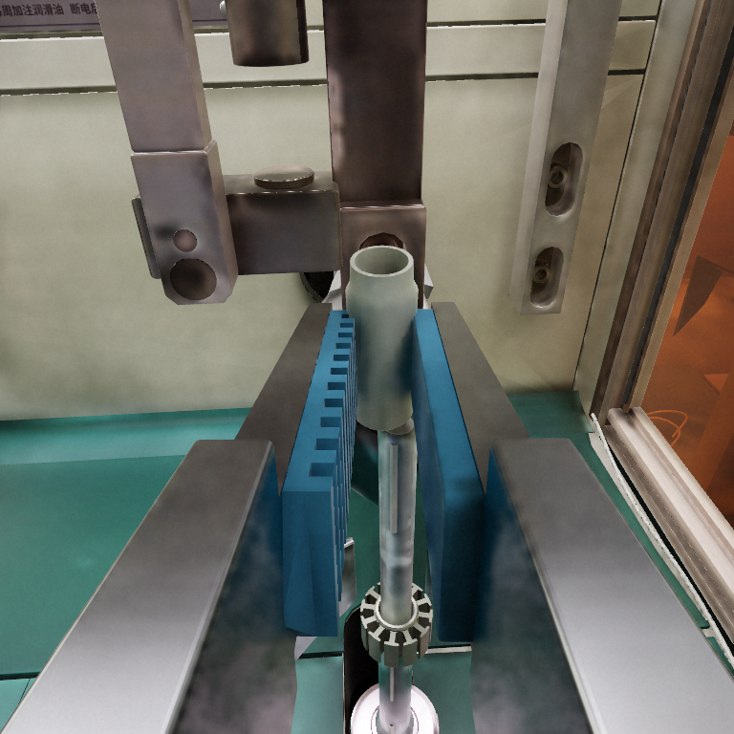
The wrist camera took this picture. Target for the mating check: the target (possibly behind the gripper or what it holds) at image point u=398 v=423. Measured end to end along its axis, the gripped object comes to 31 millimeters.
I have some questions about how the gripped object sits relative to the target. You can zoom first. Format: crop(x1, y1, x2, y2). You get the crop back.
crop(210, 220, 490, 500)
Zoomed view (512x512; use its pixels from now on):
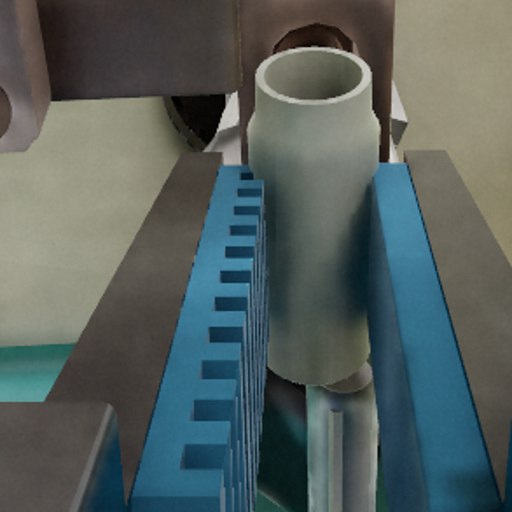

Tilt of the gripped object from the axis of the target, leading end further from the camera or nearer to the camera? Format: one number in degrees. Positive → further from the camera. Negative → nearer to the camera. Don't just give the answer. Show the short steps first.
Leading end at (314, 347)
30 mm back along its center line: (313, 80)
If it were straight, that would be at (312, 62)
The difference has a component of 16.0 px nearer to the camera
At about 4.9 px/mm, that's 16.0 / 4.9 = 3.3 mm
Its back end leans asin(3.3 / 30) = 6° that way, so its leading end points further from the camera
Answer: 6

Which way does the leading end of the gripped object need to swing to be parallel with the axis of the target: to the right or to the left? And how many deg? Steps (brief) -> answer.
Leading end at (314, 347)
30 mm back along its center line: (313, 80)
If it were straight, that would be at (312, 62)
The difference has a component of 1.5 px to the right
At about 12.34 px/mm, that's 1.5 / 12.34 = 0.1 mm
Its back end leans asin(0.1 / 30) = 0° that way
Answer: 0°
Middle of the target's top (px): (343, 372)
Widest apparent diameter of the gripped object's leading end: 111 px
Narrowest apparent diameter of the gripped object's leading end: 78 px
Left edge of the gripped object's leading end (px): (259, 347)
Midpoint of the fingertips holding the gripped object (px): (313, 245)
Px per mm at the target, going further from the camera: 6.4
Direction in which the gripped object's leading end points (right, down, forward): [0.02, 0.76, 0.65]
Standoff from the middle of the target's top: 3.1 mm
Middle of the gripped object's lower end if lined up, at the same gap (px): (343, 348)
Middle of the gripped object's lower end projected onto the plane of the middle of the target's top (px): (314, 371)
